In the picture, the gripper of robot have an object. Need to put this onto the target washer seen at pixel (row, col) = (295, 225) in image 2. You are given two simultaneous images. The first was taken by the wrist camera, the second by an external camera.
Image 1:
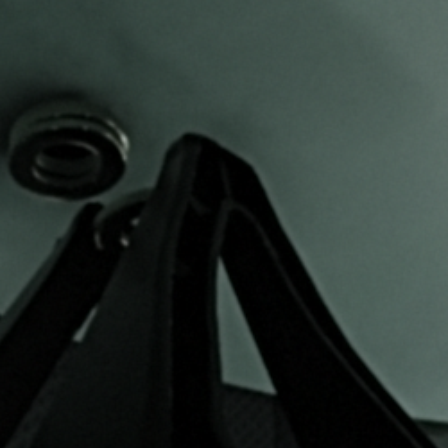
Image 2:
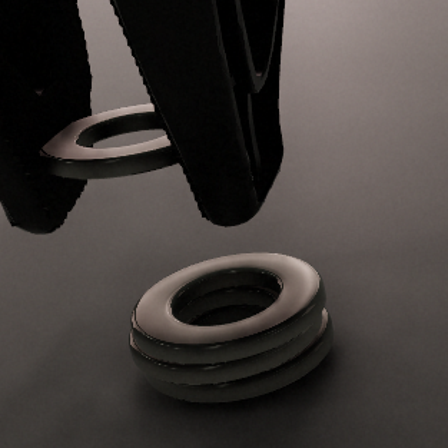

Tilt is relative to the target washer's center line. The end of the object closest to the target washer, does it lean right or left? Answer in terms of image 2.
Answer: It leans left.
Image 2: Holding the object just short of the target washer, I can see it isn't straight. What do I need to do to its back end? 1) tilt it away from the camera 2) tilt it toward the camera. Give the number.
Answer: 2
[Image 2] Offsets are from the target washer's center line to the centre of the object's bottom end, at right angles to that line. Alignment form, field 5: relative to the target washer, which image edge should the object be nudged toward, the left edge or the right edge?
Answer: Right edge
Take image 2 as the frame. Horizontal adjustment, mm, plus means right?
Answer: 5.6 mm
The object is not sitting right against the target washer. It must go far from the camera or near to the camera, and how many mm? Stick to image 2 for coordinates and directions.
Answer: Near to the camera, by 12.1 mm.
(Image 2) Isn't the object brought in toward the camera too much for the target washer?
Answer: No
